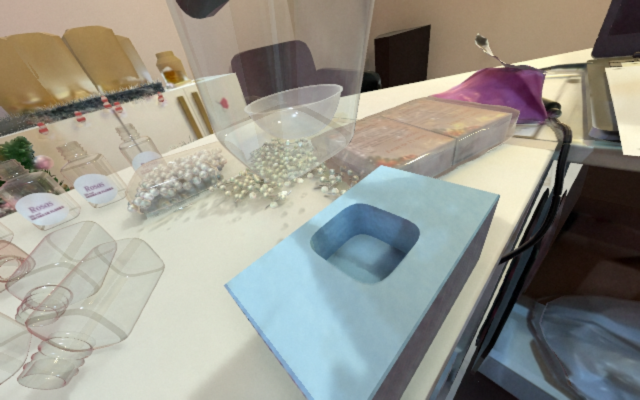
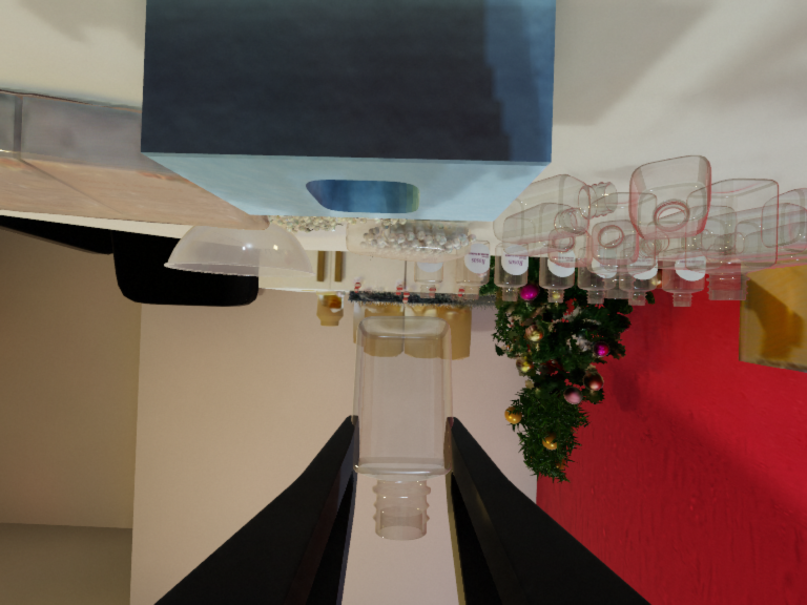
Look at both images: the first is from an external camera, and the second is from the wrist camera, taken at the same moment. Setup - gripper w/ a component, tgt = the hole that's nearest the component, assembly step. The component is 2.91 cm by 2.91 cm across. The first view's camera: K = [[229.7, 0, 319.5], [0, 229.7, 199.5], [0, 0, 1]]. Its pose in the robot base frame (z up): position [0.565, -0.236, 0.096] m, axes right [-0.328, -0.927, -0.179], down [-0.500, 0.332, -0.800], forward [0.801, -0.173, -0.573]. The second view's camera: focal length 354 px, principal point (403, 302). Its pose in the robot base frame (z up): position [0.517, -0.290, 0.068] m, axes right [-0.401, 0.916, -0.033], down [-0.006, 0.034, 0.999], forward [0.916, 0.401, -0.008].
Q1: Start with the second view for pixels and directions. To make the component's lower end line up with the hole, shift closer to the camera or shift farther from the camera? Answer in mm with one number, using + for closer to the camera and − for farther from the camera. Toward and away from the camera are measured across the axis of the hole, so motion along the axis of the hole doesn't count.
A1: 11.9
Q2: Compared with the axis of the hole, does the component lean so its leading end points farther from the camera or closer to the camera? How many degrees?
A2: 18.0° farther
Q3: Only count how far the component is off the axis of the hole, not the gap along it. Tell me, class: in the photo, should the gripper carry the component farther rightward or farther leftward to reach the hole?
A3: It should carry it farther leftward.
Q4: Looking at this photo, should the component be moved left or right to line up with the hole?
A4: It should be moved left.
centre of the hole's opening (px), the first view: (363, 235)
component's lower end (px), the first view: (286, 141)
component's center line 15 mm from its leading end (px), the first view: (280, 82)
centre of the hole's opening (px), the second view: (366, 199)
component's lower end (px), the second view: (404, 325)
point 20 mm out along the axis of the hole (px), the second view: (364, 266)
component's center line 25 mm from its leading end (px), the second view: (402, 404)
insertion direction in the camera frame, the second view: [0.03, -1.00, 0.01]
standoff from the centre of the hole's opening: 37.6 mm
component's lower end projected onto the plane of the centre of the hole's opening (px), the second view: (407, 211)
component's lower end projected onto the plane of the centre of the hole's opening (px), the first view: (313, 240)
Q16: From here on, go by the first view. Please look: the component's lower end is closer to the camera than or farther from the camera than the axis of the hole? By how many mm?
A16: 2.0 mm farther
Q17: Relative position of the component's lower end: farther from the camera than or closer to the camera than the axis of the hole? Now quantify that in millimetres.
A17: 2.0 mm farther
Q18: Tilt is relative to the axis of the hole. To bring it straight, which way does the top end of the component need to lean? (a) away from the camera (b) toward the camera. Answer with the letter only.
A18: a
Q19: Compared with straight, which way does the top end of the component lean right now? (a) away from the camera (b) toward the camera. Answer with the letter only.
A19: b
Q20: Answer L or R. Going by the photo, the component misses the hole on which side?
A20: L
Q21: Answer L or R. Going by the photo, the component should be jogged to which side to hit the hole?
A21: R
